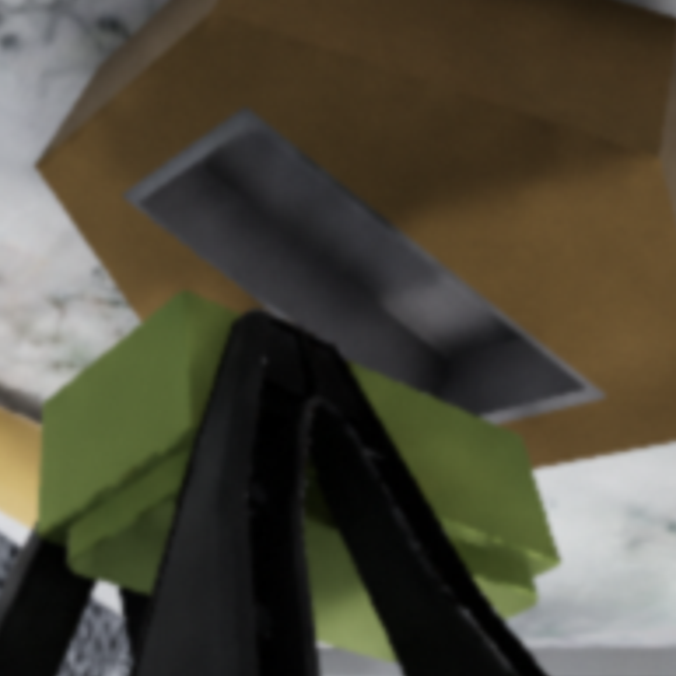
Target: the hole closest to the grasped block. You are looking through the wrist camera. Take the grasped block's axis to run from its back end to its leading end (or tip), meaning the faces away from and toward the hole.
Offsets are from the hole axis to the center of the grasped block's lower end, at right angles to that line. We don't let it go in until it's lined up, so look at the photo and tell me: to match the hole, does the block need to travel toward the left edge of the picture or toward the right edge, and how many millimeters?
Toward the right edge, 2 mm
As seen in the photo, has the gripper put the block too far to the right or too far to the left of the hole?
It has put it too far to the left.
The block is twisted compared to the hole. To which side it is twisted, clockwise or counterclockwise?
Clockwise
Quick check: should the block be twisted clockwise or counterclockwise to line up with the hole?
counterclockwise
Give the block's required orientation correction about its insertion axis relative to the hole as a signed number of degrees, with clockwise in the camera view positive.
-3.5°
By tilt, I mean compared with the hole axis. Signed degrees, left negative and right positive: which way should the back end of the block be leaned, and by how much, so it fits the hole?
-25.0°
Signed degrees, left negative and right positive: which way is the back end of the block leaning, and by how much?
+25.0°
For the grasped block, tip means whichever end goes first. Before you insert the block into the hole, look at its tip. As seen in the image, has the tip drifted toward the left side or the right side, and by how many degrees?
The left side, 25.0 degrees
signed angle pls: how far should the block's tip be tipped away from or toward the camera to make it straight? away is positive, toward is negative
-6.1°
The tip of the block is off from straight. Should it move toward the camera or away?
toward
